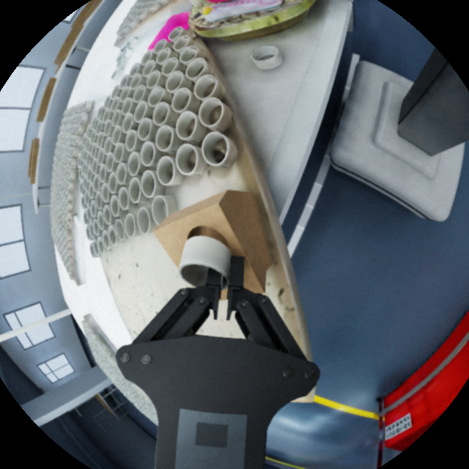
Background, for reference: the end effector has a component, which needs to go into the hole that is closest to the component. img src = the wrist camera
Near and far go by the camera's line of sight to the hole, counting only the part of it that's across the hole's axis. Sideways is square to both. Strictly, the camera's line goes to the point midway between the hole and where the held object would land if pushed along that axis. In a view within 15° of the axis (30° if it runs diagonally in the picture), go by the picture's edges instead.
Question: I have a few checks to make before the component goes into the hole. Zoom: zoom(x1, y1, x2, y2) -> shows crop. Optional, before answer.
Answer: zoom(160, 180, 260, 280)
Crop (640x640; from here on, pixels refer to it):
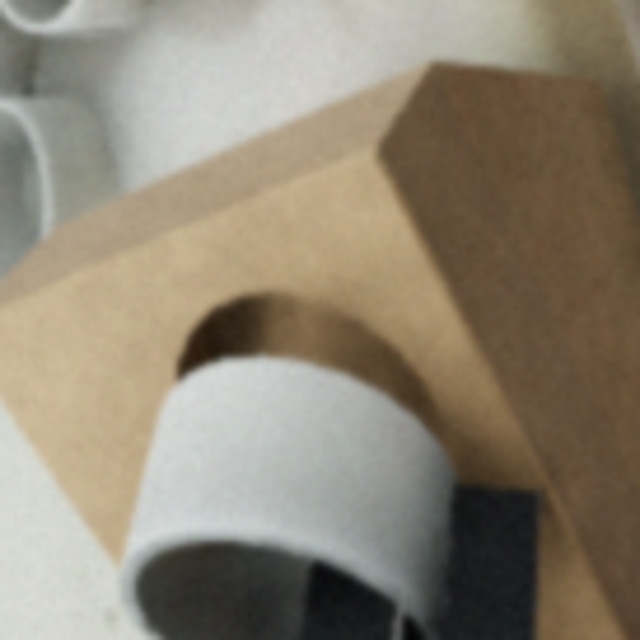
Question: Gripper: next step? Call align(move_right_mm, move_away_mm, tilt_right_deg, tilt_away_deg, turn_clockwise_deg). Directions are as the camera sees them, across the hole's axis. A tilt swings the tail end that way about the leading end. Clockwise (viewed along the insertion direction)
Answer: align(-0.7, 1.7, -13, -14, 0)
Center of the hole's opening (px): (314, 446)
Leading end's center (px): (310, 470)
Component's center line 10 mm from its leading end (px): (296, 559)
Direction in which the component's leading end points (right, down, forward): [0.05, -0.76, 0.65]
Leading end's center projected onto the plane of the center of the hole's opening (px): (326, 437)
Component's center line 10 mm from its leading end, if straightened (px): (280, 536)
